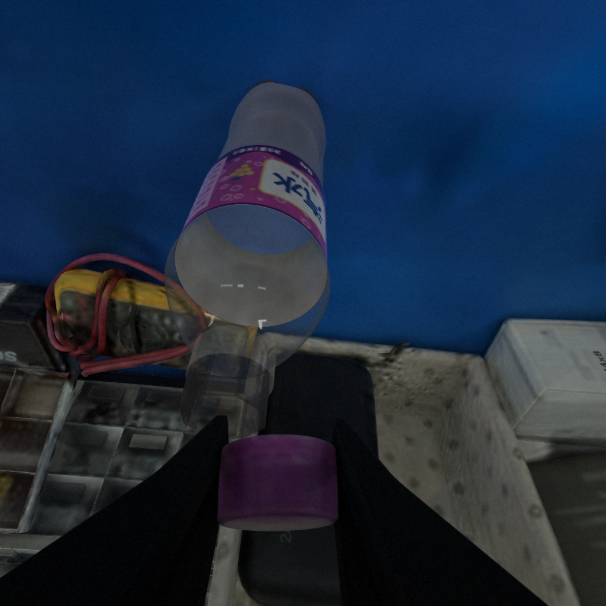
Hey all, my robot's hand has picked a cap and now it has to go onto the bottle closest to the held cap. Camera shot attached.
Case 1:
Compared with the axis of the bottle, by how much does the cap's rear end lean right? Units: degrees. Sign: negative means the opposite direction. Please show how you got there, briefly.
Leading end at (278, 451)
10 mm back along its center line: (278, 492)
If it were straight, that would be at (275, 490)
The difference has a component of 3.3 px right
At about 4.01 px/mm, that's 3.3 / 4.01 = 0.8 mm
Its rear end leans asin(0.8 / 10) = 5° that way, so its leading end points left
Answer: 5

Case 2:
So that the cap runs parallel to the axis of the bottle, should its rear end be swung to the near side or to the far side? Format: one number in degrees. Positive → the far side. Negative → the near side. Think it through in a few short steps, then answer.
If it were straight, the cap would be seen about 63° from end-on
It's seen about 75° from end-on
Its rear end leans 75 - 63 = 12° to the far side, so its leading end points to the near side
Answer: -12

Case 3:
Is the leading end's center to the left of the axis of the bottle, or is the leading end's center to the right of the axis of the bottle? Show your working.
Leading end at (278, 451), bottle at (223, 417)
Gap along the axis ≈ 8.3 mm
Pushed straight on, it lands at (281, 423)
Its miss has a component of 58.3 px right
Scale that way ≈ 3.61 px/mm
Offset = 58.3 / 3.61 = 16.1 mm
Answer: right

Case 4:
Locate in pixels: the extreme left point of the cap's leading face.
(221, 450)

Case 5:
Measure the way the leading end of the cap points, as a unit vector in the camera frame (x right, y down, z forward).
[-0.02, -0.81, 0.58]

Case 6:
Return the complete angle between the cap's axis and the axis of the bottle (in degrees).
12
